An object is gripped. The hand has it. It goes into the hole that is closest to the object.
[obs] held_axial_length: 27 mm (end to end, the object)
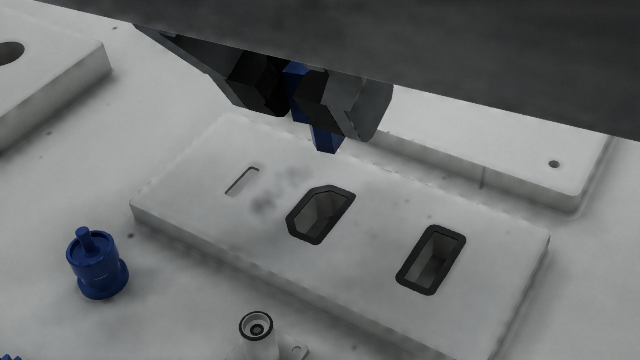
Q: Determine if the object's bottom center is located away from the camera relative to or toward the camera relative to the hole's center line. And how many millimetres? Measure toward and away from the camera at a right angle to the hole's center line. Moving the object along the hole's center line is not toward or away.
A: away, 9.4 mm
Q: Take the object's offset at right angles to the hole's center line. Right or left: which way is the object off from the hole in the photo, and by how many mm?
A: Right, 6.9 mm
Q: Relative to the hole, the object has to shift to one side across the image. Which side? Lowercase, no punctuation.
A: left
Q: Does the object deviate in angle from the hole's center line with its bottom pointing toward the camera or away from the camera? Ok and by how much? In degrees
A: toward, 2°
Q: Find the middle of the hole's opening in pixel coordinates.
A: (318, 211)
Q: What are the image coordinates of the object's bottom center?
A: (335, 131)
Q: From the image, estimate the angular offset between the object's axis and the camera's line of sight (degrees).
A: 51°
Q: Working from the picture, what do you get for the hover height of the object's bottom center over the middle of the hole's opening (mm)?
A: 22.3 mm
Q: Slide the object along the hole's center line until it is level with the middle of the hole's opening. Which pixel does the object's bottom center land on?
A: (338, 187)
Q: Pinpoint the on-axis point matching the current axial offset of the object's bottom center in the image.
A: (312, 156)
